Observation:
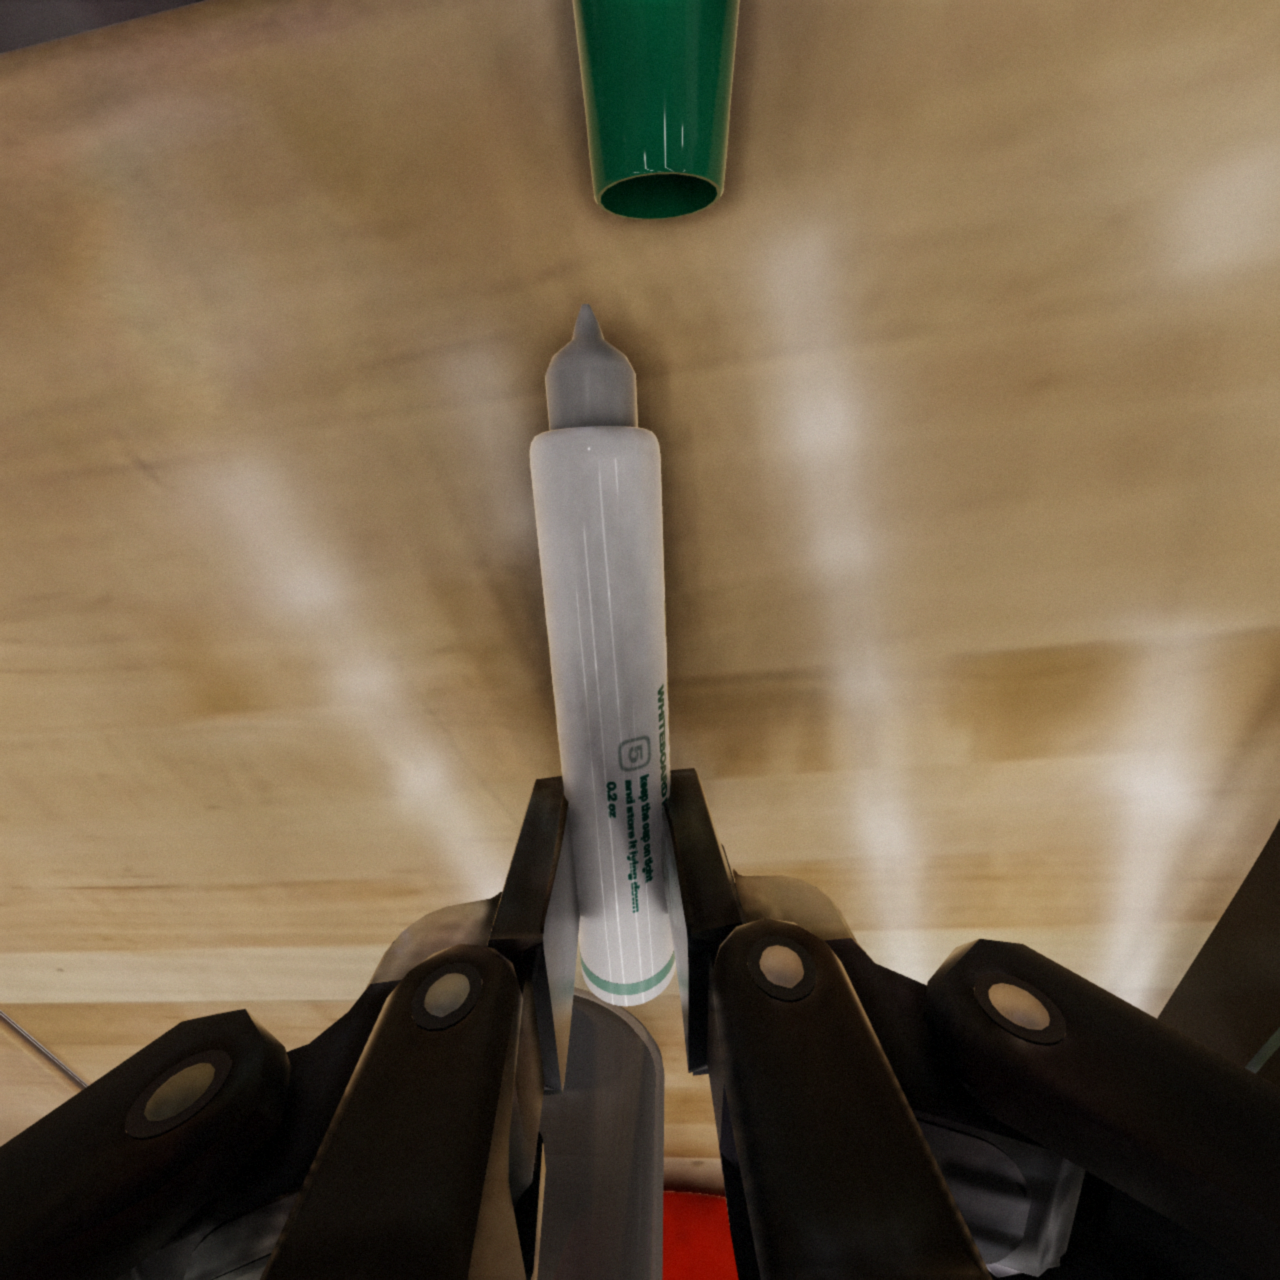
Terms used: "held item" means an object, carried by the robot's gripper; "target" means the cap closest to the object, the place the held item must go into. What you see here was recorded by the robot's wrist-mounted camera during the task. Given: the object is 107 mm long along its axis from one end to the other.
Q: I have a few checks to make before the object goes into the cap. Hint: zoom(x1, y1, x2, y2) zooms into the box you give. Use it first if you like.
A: zoom(230, 0, 820, 590)
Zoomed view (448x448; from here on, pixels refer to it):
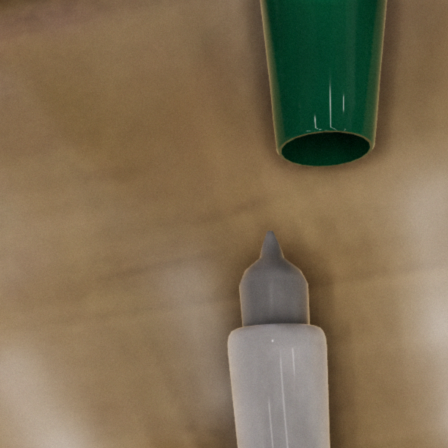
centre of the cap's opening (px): [325, 150]
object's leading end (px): [270, 231]
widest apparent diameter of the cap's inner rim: 89 px
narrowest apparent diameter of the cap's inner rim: 33 px
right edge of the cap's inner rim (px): [369, 149]
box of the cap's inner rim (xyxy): [281, 132, 370, 166]
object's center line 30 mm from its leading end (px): [282, 415]
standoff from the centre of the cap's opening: 10.3 mm
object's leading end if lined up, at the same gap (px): [326, 230]
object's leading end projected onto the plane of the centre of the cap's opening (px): [264, 151]
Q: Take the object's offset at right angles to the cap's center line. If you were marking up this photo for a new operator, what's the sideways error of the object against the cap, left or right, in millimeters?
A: Left, 9.4 mm
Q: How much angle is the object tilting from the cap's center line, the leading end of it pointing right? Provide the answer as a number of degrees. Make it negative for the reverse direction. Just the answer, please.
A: 0
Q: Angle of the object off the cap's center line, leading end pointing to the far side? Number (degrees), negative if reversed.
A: 9
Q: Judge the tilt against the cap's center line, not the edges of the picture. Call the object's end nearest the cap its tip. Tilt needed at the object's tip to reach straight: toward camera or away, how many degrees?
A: Toward, 9°
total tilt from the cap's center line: 9 degrees
